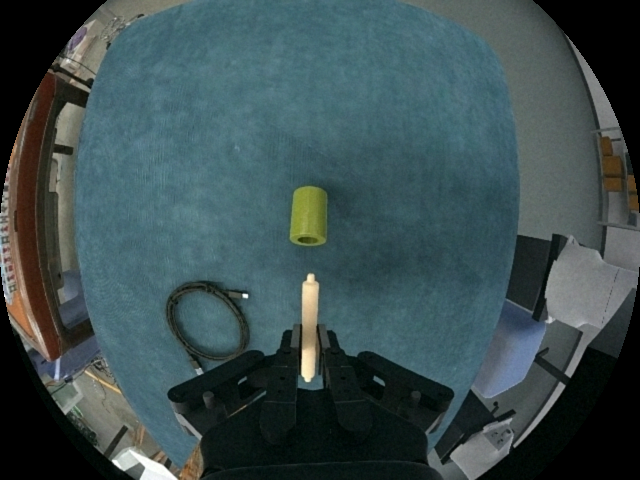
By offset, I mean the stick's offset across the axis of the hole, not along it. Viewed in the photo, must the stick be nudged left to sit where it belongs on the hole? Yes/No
Yes
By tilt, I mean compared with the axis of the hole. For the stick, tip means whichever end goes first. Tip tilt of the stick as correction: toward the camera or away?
As correction, the tip should be tilted 29° away from the camera.
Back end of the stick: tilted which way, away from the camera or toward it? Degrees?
Away from the camera, 29°
